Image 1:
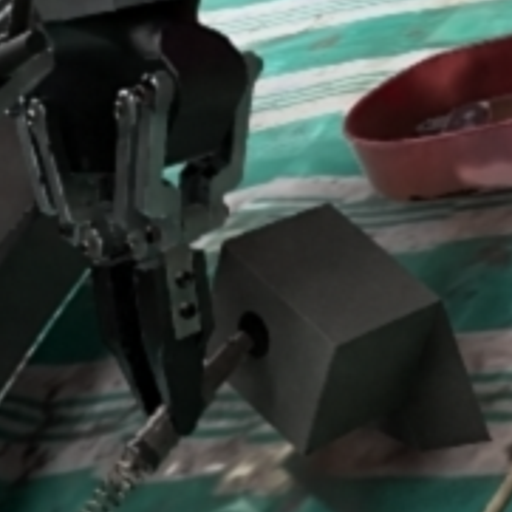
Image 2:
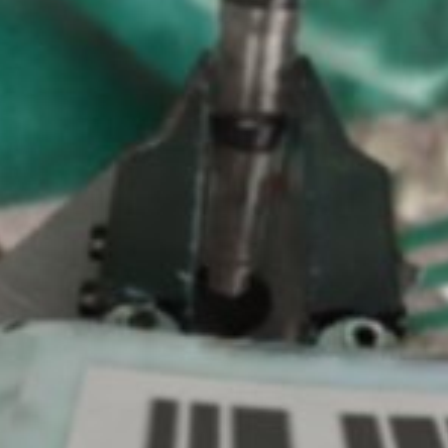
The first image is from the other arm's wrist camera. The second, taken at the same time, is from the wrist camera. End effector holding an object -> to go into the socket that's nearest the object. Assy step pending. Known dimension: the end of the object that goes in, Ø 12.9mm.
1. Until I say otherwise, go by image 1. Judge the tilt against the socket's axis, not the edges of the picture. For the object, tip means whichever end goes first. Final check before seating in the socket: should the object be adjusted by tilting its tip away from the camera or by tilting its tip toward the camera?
It should be adjusted by tilting its tip 9° away from the camera.

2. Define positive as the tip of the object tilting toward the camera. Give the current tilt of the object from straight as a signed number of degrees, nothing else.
9

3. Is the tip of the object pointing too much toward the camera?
Yes

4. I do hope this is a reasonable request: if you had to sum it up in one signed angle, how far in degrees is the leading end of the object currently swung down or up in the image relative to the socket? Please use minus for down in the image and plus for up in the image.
+22°
